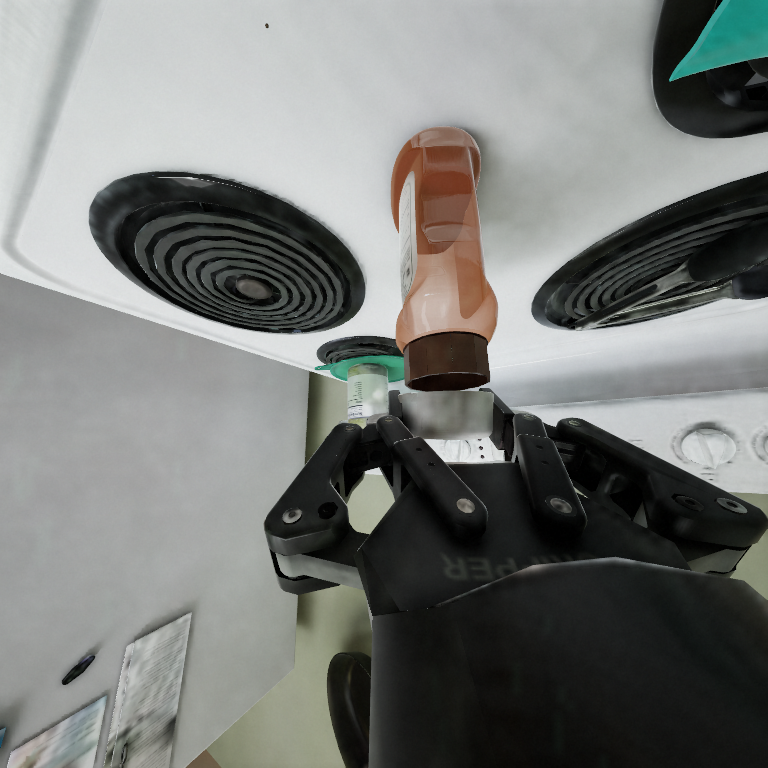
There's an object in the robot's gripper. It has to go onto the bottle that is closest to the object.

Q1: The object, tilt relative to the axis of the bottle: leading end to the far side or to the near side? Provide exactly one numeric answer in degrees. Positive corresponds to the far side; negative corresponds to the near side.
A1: -7
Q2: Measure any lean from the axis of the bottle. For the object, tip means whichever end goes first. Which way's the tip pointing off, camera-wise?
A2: Toward the camera.
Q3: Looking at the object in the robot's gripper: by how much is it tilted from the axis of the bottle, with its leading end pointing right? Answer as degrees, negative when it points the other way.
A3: 2
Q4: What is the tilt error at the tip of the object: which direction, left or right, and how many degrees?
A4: Right, 2°
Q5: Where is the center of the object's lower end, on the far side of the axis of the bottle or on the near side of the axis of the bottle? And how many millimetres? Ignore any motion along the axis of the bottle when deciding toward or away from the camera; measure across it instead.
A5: Can't tell exactly from this view: somewhere between 2.0 mm to the far side and 13.0 mm to the far side. I'd look again from closer, or from another side.
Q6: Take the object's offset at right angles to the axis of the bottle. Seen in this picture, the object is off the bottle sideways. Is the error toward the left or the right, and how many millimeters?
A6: Toward the left, 2.1 mm
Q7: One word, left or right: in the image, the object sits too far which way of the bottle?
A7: left
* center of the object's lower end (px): (443, 394)
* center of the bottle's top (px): (446, 383)
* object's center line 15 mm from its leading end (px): (444, 420)
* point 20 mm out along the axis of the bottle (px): (449, 418)
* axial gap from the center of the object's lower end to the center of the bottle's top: 5.2 mm
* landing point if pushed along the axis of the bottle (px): (443, 386)
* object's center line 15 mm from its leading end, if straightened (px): (445, 420)
